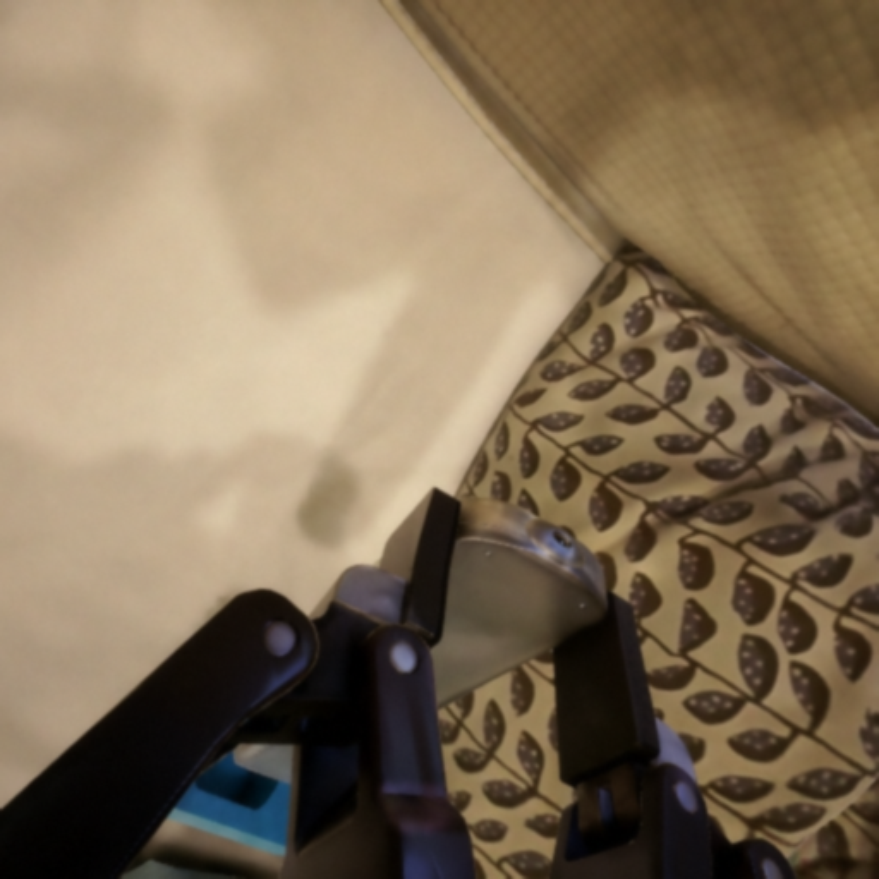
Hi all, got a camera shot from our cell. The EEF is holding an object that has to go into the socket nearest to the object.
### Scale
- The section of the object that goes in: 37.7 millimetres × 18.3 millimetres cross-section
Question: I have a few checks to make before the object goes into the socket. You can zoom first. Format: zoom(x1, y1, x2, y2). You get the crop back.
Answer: zoom(70, 639, 310, 879)
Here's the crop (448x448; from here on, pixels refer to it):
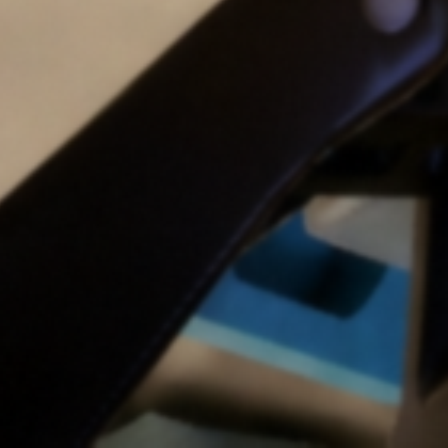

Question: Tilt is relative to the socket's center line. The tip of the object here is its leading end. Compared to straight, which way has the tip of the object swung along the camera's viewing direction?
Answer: Away from the camera

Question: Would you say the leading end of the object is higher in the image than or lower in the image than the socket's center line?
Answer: higher

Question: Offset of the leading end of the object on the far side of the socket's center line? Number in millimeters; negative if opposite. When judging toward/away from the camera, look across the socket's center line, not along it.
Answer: -12.6

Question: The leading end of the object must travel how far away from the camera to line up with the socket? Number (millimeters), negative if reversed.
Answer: 12.6
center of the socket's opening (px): (313, 247)
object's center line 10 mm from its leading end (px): (380, 213)
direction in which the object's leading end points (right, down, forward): [-0.56, 0.60, 0.57]
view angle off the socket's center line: 27°
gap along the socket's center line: 45.0 mm
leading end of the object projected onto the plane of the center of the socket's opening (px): (263, 235)
